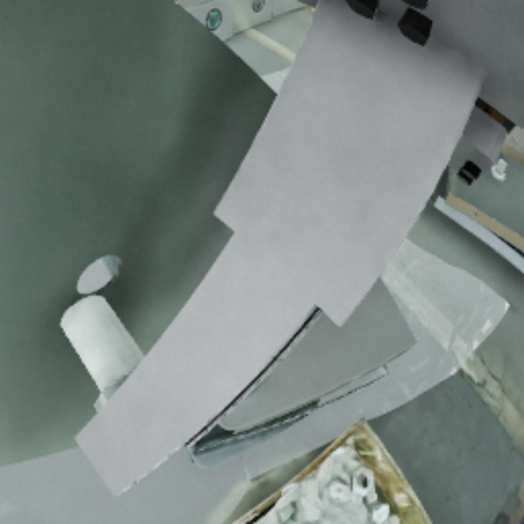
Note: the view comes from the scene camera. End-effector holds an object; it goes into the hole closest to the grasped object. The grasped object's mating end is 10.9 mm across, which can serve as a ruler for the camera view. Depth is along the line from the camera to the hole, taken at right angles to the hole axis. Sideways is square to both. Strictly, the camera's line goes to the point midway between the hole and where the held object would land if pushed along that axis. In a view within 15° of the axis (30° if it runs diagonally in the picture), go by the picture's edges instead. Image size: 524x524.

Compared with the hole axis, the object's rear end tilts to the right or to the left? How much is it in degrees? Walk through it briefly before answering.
Leading end at [81, 310]
10 mm back along its center line: [105, 347]
If it were straight, that would be at [106, 343]
The difference has a component of 2.9 px to the left
At about 4.93 px/mm, that's 2.9 / 4.93 = 0.6 mm
Its rear end leans asin(0.6 / 10) = 3° that way, so its leading end points to the right
=> Left, 3°
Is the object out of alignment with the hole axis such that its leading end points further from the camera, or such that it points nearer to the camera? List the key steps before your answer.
If it were straight, the object would be seen about 59° from end-on
It's seen about 68° from end-on
Its rear end leans 68 - 59 = 9° further from the camera, so its leading end points nearer to the camera
=> Nearer
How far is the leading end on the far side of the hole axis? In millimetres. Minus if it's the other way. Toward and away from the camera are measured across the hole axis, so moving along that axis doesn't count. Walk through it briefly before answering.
Leading end at [81, 310], hole at [99, 276]
Gap along the axis ≈ 2.0 mm
Pushed straight in, it lands at [76, 304]
Its miss has a component of 7.5 px further from the camera
Scale that way ≈ 2.46 px/mm
Offset = 7.5 / 2.46 = 3.0 mm
=> 3.0
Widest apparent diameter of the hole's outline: 54 px
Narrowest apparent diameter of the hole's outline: 29 px
